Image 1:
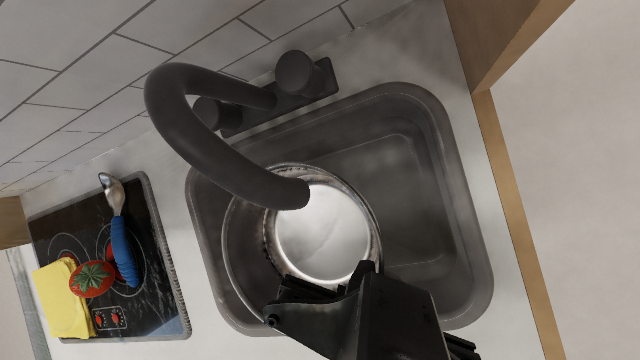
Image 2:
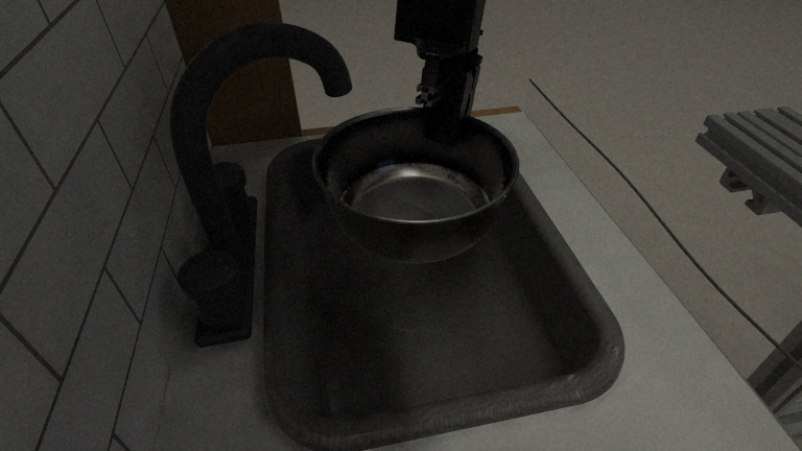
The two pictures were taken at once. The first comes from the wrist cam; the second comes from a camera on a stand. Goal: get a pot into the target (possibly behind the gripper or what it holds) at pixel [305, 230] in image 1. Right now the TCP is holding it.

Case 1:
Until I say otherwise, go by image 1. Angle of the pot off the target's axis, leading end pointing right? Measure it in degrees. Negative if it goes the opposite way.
0

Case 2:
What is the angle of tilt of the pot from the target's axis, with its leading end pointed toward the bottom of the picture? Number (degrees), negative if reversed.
0

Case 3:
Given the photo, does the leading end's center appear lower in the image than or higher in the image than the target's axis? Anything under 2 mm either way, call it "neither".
neither

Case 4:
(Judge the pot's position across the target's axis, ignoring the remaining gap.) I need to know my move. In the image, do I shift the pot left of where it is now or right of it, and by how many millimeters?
Left of it, 13 mm

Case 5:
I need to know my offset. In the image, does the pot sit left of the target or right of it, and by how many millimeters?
Right of it, 13 mm
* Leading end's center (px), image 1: (319, 233)
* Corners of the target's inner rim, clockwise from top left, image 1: (183, 172), (421, 81), (488, 318), (228, 330)
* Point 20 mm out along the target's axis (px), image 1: (294, 238)
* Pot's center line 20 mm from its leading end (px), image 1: (309, 241)
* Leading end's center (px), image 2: (414, 216)
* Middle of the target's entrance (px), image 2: (411, 229)
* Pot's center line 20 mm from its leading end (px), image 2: (414, 191)
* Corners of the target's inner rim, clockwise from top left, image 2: (278, 147), (478, 124), (631, 365), (281, 434)
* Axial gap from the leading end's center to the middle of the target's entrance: 0 mm
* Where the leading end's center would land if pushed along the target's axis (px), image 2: (414, 216)
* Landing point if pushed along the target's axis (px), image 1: (319, 233)
